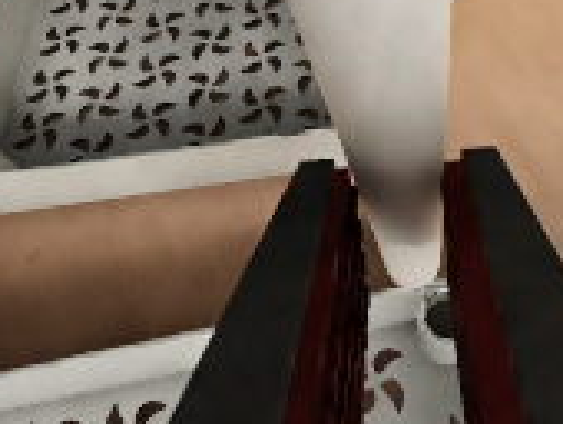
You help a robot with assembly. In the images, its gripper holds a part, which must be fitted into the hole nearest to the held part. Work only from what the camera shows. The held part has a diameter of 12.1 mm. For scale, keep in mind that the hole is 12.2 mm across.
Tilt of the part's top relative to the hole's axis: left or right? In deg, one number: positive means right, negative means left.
-1
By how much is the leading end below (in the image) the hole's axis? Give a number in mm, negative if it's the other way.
-0.6
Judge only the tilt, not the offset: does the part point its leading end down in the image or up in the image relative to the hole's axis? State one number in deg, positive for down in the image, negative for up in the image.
-8
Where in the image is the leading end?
(412, 259)
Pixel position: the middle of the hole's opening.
(447, 313)
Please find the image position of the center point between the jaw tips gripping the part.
(404, 243)
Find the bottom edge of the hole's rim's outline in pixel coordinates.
(448, 337)
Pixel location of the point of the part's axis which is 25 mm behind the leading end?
(408, 233)
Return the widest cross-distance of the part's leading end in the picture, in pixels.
57
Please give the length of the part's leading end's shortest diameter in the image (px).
54
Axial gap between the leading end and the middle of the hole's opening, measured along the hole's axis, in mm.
Unclear when looking along the axis: roughly 28 to 47 mm. A look from the side would help.
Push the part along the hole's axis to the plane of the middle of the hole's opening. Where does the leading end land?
(415, 311)
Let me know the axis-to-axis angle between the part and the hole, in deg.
8
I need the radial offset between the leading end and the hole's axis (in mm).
8.6
